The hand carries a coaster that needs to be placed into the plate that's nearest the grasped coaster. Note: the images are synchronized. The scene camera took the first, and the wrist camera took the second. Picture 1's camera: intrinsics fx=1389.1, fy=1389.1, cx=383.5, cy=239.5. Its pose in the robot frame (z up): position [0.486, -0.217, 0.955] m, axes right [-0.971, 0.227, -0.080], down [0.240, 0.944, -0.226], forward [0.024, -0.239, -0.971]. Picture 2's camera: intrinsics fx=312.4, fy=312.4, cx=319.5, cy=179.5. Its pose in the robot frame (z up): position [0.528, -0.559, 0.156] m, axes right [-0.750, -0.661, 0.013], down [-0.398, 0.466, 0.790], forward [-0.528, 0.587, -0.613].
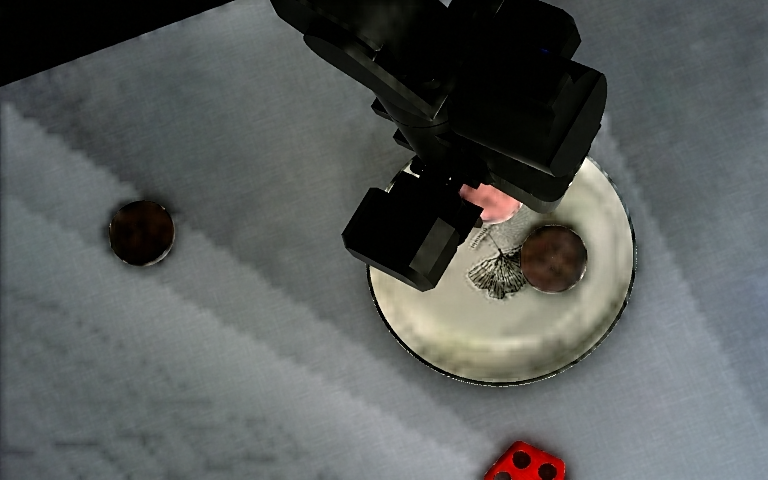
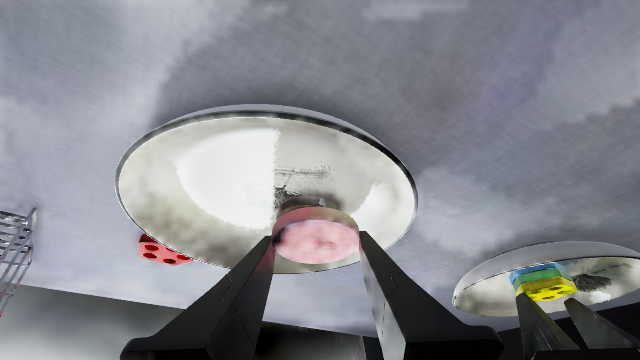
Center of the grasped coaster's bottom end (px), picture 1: (490, 191)
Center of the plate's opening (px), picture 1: (499, 253)
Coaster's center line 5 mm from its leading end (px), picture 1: (490, 189)
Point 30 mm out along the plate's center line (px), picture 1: (499, 242)
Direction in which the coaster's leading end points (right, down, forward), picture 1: [0.13, 0.26, 0.96]
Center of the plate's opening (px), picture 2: (273, 221)
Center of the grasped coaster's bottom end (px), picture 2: (315, 231)
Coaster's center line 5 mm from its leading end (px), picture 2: (315, 239)
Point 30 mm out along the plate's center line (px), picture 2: (269, 267)
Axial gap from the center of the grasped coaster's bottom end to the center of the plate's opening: 21 mm
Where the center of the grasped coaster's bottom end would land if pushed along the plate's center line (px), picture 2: (315, 198)
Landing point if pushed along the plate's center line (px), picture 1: (490, 199)
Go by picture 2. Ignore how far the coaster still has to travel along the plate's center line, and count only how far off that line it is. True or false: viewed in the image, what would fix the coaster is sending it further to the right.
False
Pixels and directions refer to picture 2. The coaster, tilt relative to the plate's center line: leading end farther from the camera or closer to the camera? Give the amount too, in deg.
4° farther
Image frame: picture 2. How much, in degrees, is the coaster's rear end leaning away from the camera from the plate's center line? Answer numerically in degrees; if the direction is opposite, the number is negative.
-4
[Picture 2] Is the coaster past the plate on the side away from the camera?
No
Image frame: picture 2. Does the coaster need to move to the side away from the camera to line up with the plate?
Yes
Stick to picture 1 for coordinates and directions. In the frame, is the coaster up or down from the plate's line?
It's up from the line in the frame.
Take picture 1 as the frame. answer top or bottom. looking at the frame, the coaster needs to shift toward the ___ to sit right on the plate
bottom
